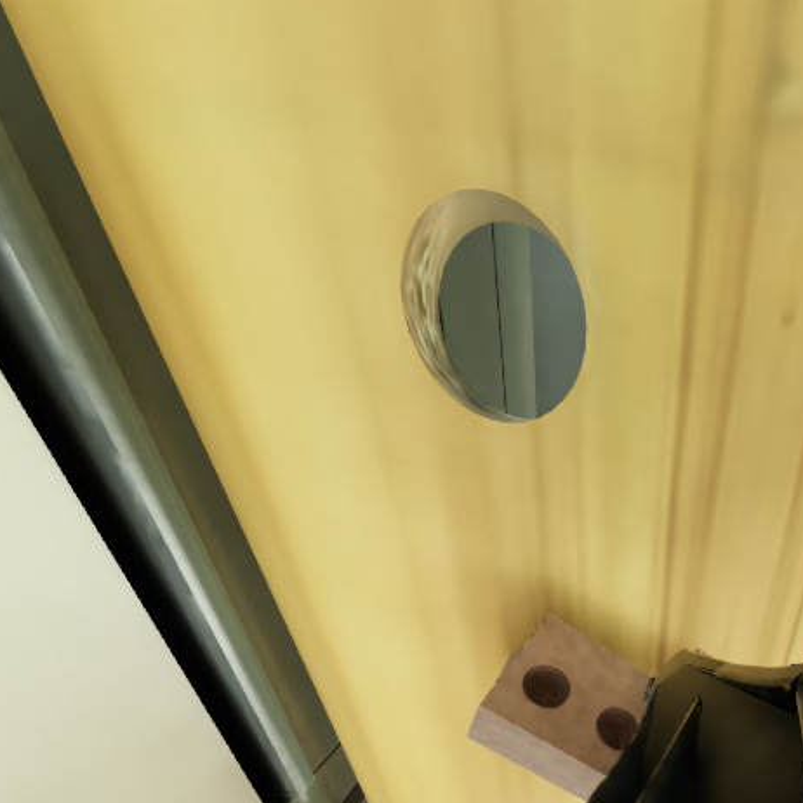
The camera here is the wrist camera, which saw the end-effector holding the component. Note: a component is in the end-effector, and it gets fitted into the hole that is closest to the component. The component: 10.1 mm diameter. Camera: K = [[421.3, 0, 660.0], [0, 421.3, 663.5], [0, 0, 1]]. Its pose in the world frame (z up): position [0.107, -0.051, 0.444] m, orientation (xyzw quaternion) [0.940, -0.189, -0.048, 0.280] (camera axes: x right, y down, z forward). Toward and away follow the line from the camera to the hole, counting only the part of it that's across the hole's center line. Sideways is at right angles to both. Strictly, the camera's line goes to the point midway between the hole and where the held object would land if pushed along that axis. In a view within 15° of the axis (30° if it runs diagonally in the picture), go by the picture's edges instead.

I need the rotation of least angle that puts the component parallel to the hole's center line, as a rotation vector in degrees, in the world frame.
[6, -12, 7]

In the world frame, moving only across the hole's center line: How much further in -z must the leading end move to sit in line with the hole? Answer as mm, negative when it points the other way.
-4

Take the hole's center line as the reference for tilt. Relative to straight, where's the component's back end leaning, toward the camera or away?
It's leaning away from the camera.

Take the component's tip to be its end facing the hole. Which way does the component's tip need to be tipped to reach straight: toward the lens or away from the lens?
Away from the lens, by 15°.

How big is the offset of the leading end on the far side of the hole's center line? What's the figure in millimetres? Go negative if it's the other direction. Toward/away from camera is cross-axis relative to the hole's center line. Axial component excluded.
+5

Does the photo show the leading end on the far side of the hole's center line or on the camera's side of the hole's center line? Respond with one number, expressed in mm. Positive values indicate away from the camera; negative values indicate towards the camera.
+5

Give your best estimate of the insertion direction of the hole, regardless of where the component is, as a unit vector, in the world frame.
[-0.75, -0.57, -0.35]
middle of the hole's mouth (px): [618, 728]
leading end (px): [647, 703]
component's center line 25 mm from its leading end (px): [697, 656]
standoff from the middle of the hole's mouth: 14 mm
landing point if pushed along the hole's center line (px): [628, 720]
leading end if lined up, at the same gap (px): [636, 711]
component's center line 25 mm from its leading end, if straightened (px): [687, 666]
